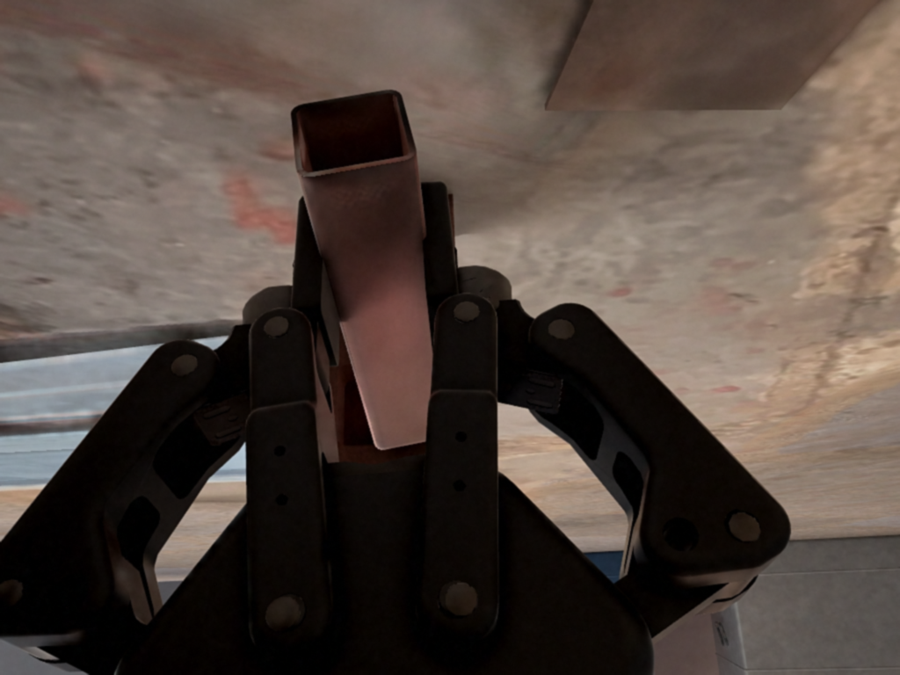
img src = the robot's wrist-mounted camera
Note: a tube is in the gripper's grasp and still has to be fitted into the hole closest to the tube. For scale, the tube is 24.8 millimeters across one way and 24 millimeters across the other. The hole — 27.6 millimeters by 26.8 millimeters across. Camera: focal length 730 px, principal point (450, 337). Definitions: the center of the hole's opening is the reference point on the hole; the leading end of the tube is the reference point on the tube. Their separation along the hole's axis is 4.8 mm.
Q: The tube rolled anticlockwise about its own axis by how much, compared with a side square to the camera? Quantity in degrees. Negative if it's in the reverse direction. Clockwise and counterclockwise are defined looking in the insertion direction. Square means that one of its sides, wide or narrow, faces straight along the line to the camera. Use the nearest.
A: -1

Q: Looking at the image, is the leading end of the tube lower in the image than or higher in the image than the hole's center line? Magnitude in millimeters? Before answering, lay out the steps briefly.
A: Leading end at (407, 411), hole at (378, 403)
Gap along the axis ≈ 4.8 mm
Pushed straight in, it lands at (408, 414)
Its miss has a component of 11.5 px toward the bottom of the picture
Scale that way ≈ 2.97 px/mm
Offset = 11.5 / 2.97 = 3.9 mm
So: 3.9 mm lower

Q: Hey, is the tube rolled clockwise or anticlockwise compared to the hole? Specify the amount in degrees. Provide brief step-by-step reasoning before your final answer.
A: Across its leading end, its midline runs from (370, 418) to (444, 403)
Matched to the hole, that would run from (370, 413) to (444, 408)
So it's rolled about 10° anticlockwise
So: 10° anticlockwise

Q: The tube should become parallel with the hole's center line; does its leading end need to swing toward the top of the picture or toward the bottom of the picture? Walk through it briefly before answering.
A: Leading end at (407, 411)
50 mm back along its center line: (387, 310)
If it were straight, that would be at (399, 362)
The difference has a component of 55.2 px toward the top of the picture
At about 3.59 px/mm, that's 55.2 / 3.59 = 15.4 mm
Its rear end leans asin(15.4 / 50) = 18° that way, so its leading end points toward the bottom of the picture
So: Up

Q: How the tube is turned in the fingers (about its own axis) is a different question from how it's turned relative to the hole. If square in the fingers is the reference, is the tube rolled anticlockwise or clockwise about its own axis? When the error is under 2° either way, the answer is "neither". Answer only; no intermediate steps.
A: Anticlockwise

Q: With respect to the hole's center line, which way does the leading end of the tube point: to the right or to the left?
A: Right
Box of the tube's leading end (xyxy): [365, 373, 451, 451]
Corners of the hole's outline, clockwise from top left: (338, 364), (418, 362), (419, 443), (336, 446)
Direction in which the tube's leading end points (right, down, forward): [0.06, 0.61, 0.79]
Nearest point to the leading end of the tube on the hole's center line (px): (377, 399)
